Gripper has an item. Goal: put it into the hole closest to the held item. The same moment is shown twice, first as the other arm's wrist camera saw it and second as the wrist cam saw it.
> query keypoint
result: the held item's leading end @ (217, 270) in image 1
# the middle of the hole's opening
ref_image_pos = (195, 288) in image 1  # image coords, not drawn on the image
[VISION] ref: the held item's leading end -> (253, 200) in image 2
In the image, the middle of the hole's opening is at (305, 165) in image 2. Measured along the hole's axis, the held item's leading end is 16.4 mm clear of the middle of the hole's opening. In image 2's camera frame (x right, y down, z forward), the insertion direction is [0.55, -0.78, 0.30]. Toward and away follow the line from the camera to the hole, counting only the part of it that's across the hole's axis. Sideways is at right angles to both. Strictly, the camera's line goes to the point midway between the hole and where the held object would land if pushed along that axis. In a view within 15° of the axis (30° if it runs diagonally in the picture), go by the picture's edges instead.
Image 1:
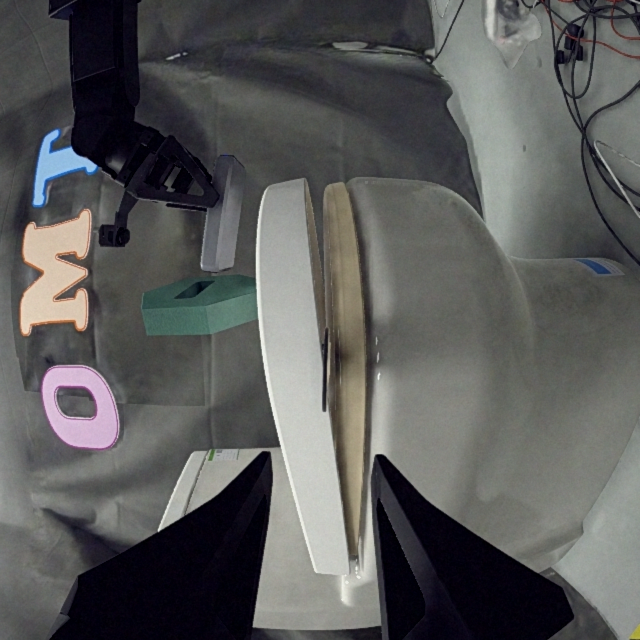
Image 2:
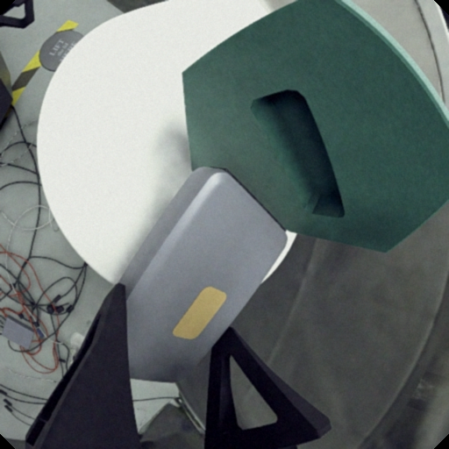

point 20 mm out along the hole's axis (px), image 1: (192, 270)
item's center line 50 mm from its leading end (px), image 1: (223, 223)
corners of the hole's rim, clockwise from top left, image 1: (171, 299), (197, 281), (216, 280), (193, 297)
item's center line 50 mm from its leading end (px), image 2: (194, 284)
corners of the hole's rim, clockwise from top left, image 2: (246, 102), (299, 86), (346, 219), (305, 213)
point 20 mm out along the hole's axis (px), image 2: (287, 198)
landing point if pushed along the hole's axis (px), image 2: (268, 178)
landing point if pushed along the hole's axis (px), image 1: (219, 285)
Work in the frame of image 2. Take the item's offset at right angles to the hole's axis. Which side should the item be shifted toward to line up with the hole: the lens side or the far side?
the lens side
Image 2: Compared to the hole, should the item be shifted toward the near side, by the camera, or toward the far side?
Toward the near side, 24 mm.
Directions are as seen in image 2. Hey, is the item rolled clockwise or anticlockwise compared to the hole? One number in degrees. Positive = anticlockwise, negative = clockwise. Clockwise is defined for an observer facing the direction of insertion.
1
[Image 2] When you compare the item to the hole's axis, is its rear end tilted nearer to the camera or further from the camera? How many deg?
further, 14 deg
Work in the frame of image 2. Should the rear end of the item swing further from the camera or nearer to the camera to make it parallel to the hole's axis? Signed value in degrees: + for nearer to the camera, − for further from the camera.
14
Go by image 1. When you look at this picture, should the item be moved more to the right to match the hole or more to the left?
left
